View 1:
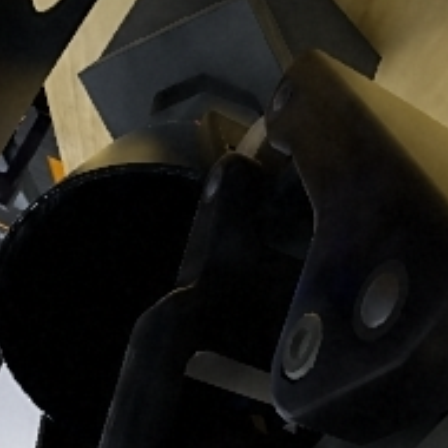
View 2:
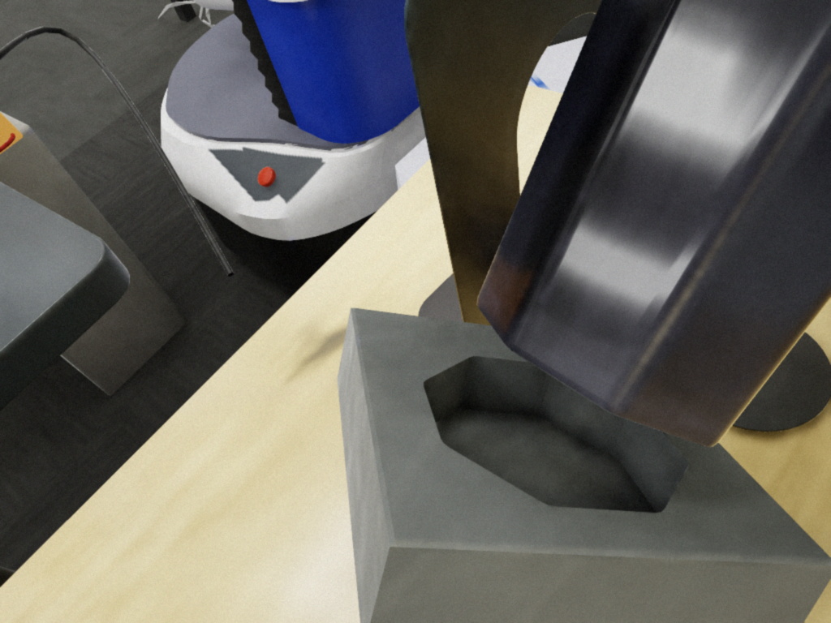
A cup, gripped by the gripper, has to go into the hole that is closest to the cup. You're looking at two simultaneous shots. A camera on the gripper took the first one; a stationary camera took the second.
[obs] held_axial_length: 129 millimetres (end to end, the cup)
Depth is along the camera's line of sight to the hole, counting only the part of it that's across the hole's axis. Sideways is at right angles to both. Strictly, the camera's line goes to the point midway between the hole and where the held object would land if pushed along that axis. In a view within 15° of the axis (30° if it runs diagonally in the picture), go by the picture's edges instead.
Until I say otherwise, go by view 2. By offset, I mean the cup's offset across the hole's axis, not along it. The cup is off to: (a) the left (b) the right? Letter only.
b

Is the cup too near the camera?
Yes

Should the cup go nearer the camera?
No

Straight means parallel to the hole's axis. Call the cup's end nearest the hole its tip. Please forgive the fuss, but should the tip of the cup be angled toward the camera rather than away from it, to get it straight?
No

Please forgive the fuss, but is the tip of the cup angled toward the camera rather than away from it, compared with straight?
Yes

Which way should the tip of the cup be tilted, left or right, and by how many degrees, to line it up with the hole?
Right, 9 degrees

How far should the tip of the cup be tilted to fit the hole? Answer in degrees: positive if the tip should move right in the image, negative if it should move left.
+9°
